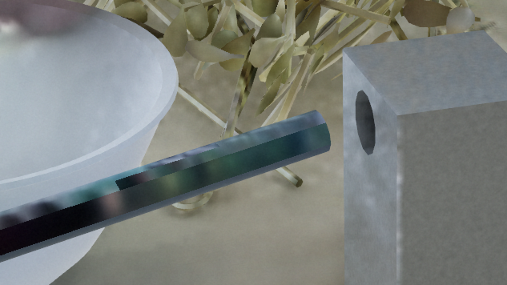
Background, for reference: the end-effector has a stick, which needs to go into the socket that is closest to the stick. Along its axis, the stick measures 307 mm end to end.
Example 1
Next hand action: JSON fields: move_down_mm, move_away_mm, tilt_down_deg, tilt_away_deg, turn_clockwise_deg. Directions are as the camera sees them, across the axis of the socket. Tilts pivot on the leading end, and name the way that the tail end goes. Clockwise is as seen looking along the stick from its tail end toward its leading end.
{"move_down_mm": -0.5, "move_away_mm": -4.9, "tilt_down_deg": -10, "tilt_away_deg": 7, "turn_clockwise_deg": 0}

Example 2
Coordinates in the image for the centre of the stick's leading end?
(320, 131)

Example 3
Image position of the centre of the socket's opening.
(365, 122)

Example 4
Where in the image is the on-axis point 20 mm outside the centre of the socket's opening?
(281, 134)

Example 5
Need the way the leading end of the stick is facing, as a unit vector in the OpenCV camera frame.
[0.87, -0.31, 0.38]

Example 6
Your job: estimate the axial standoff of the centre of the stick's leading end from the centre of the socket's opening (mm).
9.5 mm

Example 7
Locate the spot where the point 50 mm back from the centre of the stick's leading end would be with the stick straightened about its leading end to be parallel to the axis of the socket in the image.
(106, 160)

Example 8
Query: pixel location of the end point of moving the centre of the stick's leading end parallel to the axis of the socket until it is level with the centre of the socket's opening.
(359, 125)
